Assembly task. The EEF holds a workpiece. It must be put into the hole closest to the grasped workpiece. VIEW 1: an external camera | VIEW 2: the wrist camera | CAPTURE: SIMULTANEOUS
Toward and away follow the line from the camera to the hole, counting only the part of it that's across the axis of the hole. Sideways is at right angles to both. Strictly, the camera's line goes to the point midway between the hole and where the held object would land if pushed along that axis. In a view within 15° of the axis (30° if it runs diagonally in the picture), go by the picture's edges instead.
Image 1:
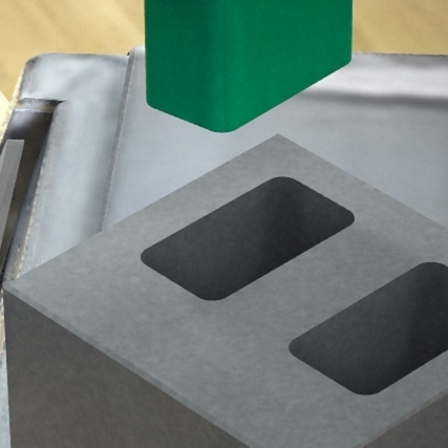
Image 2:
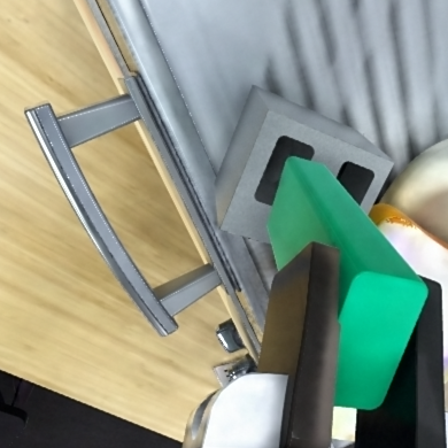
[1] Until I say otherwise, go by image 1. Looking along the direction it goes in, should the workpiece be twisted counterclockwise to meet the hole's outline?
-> No.

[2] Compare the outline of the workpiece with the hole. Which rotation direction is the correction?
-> Clockwise

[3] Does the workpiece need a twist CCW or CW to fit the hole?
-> It needs a 6° twist CW.

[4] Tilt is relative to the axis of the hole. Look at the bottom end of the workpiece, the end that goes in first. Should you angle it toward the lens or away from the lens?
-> away
